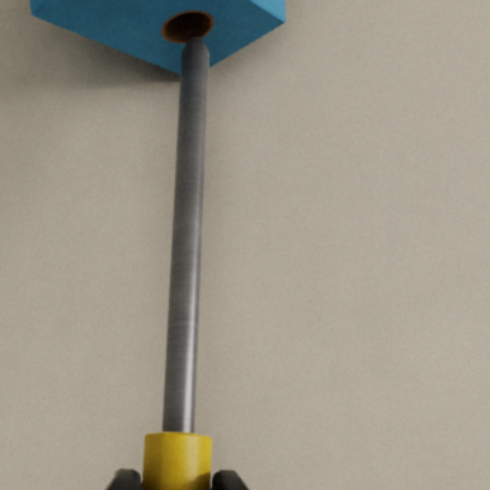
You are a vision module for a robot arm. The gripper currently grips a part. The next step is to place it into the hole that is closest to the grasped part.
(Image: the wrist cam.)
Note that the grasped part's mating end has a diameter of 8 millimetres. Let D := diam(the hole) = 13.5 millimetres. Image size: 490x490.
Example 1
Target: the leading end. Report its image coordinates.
(195, 43)
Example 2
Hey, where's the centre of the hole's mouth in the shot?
(187, 27)
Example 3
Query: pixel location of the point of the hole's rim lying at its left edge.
(164, 32)
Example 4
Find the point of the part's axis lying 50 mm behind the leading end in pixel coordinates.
(188, 201)
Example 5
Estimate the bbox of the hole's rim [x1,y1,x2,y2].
[164, 12, 211, 41]
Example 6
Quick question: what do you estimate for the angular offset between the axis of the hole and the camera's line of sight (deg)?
62°
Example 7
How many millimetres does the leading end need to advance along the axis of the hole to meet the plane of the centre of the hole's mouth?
4.4 mm
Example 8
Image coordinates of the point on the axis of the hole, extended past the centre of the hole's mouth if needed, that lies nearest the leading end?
(189, 44)
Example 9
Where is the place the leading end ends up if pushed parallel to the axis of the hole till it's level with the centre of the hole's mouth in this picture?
(194, 26)
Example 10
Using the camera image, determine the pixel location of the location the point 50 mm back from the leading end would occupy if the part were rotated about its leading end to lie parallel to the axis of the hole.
(213, 223)
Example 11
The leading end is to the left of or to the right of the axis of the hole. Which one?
right
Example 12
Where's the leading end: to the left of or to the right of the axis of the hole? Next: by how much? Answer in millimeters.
right, 1.9 mm
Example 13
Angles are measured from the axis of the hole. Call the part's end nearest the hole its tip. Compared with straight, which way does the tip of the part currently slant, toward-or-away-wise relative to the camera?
Away from the camera
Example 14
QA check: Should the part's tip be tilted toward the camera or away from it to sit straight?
The tip should be tilted 20° toward the camera.
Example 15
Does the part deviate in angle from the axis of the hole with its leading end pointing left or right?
right
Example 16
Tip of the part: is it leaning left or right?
Right.
